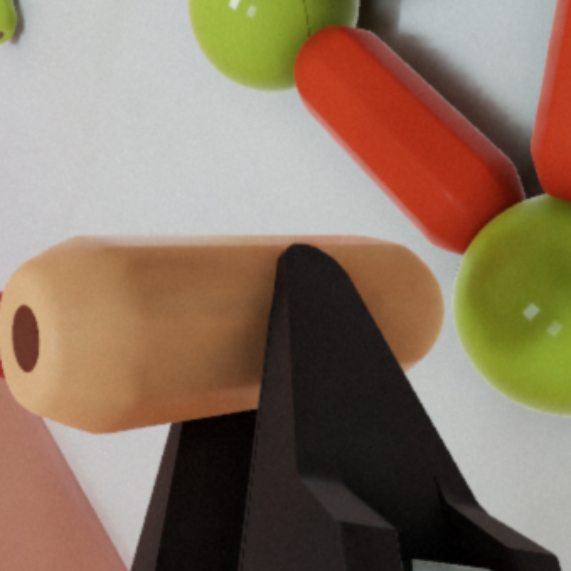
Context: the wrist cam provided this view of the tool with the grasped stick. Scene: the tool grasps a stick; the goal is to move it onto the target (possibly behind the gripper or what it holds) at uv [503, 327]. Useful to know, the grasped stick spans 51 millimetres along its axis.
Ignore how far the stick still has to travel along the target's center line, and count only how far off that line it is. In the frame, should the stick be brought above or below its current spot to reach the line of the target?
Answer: Below
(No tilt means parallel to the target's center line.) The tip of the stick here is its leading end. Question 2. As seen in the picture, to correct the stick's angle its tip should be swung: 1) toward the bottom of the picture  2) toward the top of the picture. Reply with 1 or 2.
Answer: 2
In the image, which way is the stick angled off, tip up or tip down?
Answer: Tip down
